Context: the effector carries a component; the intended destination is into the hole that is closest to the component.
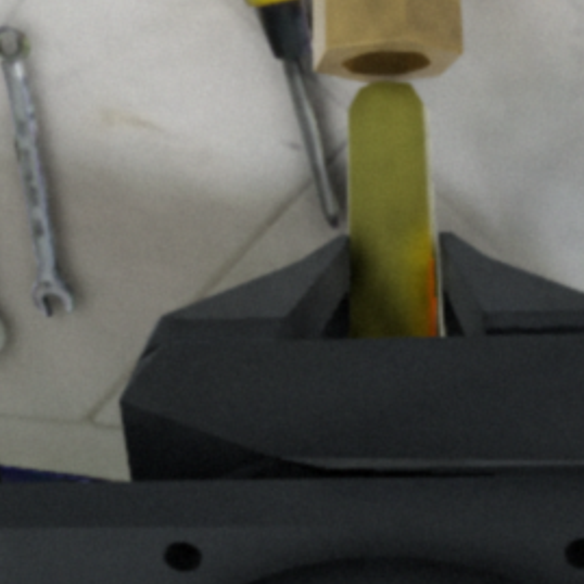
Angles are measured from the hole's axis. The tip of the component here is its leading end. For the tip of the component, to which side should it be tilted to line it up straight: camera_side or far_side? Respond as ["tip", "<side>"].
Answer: ["tip", "camera_side"]
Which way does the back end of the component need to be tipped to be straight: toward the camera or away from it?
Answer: The back end needs to be tipped away from the camera.
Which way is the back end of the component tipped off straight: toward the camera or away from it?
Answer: The back end is tipped toward the camera.
